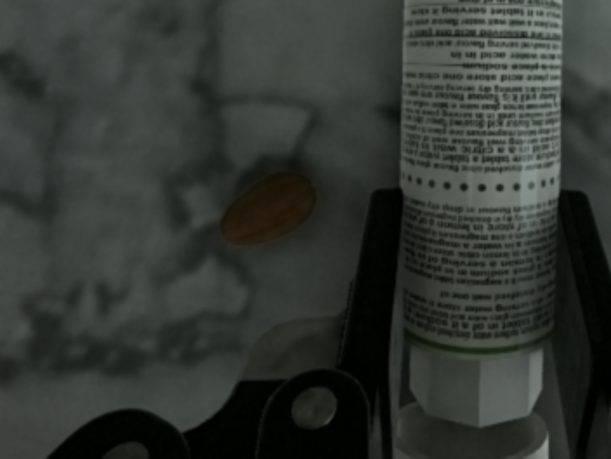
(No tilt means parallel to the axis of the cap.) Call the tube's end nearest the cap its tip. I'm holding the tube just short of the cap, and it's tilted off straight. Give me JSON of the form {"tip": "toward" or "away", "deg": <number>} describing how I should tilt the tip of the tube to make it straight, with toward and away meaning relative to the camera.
{"tip": "toward", "deg": 7.4}
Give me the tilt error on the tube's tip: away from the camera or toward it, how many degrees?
Away from the camera, 7.4°
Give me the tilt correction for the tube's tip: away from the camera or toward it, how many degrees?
Toward the camera, 7.4°
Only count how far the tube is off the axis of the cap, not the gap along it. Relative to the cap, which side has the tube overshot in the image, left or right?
Right
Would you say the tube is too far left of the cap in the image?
No
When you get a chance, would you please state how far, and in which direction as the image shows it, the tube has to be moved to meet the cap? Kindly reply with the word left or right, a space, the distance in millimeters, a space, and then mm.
left 1.5 mm
